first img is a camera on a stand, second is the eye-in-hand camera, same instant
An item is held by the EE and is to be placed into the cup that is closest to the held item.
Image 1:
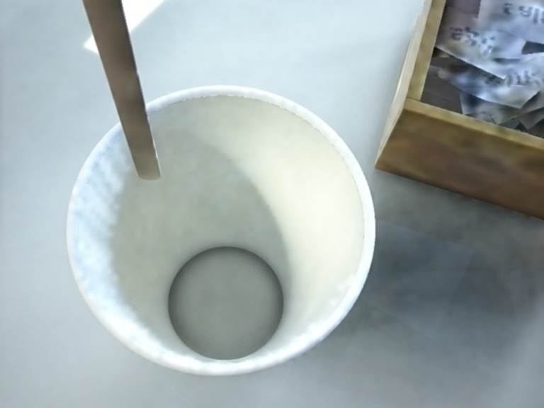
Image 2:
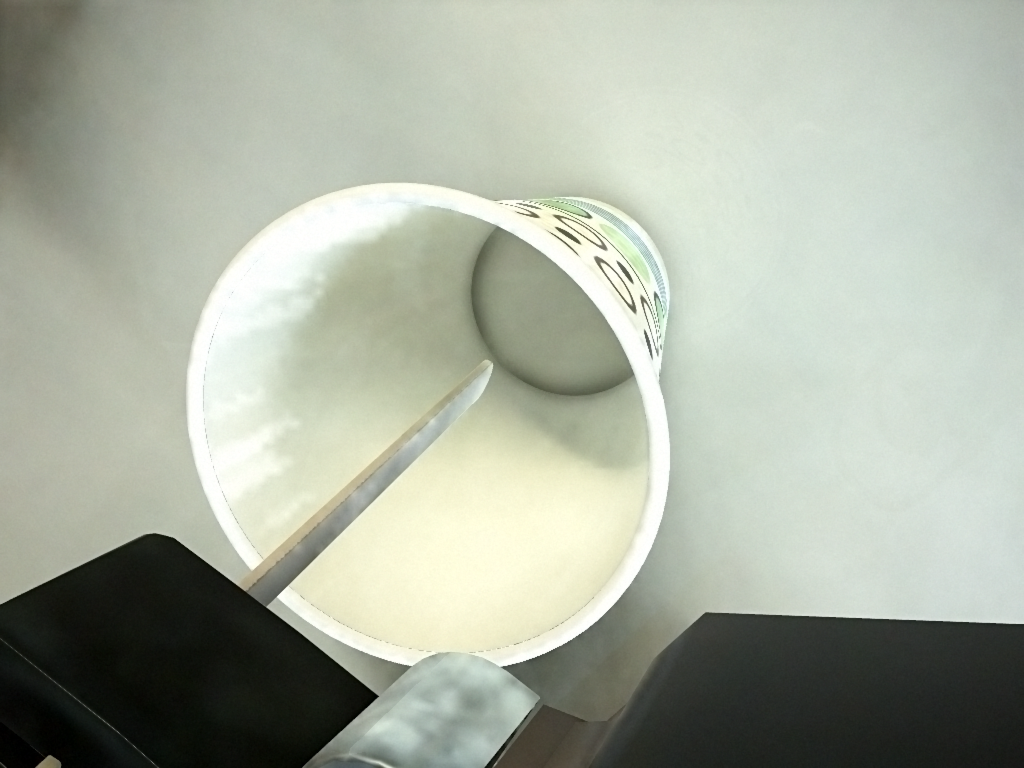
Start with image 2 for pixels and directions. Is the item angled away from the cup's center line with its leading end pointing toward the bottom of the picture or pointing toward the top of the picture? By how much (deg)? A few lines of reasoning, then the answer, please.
Leading end at (487, 373)
50 mm back along its center line: (358, 495)
If it were straight, that would be at (359, 492)
The difference has a component of 2.8 px toward the bottom of the picture
At about 7.76 px/mm, that's 2.8 / 7.76 = 0.4 mm
Its rear end leans asin(0.4 / 50) = 0° that way
So: 0 degrees

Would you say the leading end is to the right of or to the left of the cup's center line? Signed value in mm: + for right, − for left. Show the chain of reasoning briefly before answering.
Leading end at (487, 373), cup at (411, 443)
Gap along the axis ≈ 6.1 mm
Pushed straight in, it lands at (498, 363)
Its miss has a component of 89.3 px right
Scale that way ≈ 5.74 px/mm
Offset = 89.3 / 5.74 = 15.6 mm
So: +15.6

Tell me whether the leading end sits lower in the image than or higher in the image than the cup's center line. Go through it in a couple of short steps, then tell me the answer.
Leading end at (487, 373), cup at (411, 443)
Gap along the axis ≈ 6.1 mm
Pushed straight in, it lands at (498, 363)
Its miss has a component of 89.0 px toward the top of the picture
Scale that way ≈ 5.73 px/mm
Offset = 89.0 / 5.73 = 15.5 mm
So: Higher
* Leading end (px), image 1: (150, 178)
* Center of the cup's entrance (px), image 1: (223, 216)
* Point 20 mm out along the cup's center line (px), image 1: (222, 189)
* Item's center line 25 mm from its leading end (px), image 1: (139, 136)
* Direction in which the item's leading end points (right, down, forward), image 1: [-0.07, 0.37, 0.93]
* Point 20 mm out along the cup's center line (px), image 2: (364, 487)
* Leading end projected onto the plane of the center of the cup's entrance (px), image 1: (153, 187)

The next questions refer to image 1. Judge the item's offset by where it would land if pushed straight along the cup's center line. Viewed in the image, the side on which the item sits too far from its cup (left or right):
Left

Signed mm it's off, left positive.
18.1 mm
